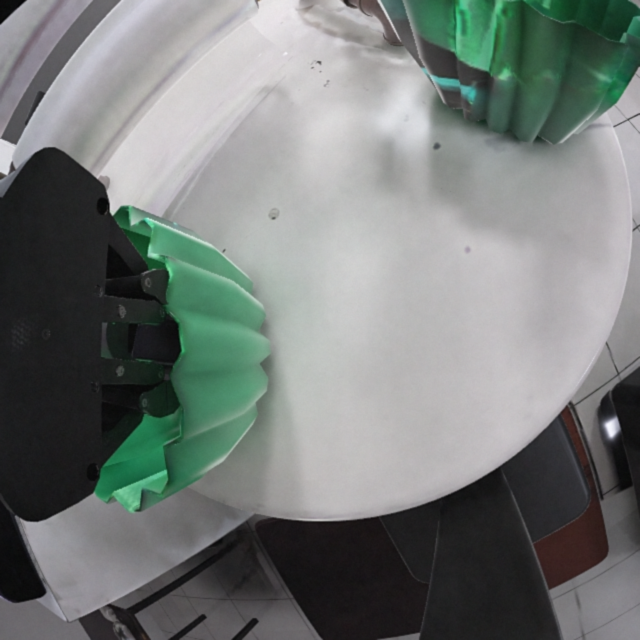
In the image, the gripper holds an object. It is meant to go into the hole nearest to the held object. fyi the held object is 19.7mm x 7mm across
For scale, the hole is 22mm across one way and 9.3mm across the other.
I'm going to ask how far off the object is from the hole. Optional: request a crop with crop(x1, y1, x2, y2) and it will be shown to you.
crop(100, 290, 200, 390)
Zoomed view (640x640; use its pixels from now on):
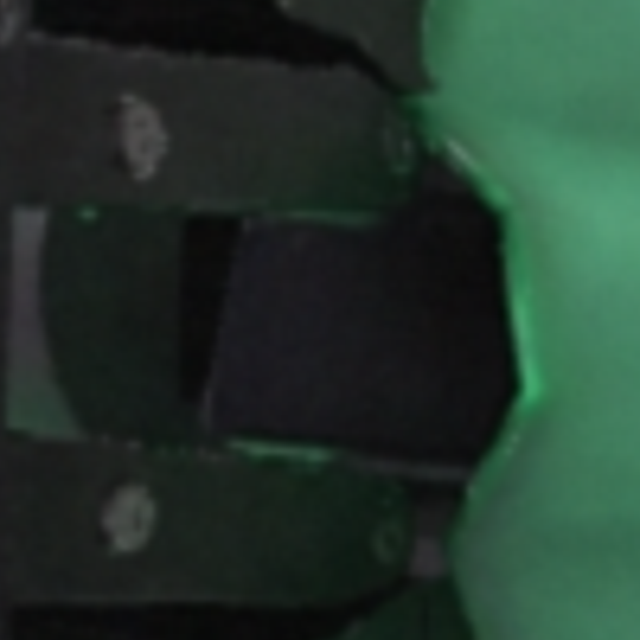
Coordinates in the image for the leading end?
[240, 333]
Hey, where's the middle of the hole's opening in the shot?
[222, 280]
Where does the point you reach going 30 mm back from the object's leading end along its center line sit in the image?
[497, 347]
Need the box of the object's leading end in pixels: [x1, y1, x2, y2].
[196, 220, 281, 445]
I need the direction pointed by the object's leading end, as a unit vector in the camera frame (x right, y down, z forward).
[-0.97, 0.00, 0.24]
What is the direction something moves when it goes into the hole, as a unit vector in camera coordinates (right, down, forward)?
[-0.93, 0.01, 0.38]
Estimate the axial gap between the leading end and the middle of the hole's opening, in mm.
2.5 mm
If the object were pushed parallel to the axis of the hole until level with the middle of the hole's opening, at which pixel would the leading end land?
[224, 332]
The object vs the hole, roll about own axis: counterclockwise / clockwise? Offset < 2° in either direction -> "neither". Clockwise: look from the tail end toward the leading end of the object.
clockwise
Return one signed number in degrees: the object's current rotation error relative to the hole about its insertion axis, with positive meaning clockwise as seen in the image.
13
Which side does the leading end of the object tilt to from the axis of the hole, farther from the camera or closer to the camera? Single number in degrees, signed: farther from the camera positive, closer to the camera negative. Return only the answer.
-8
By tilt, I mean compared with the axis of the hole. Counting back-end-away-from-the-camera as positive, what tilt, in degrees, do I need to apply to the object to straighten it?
-8 degrees
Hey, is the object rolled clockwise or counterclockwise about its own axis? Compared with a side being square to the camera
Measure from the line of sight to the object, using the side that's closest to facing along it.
clockwise
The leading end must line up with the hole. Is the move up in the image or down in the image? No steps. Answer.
up
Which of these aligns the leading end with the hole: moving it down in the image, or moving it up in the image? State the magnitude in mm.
up, 4.5 mm
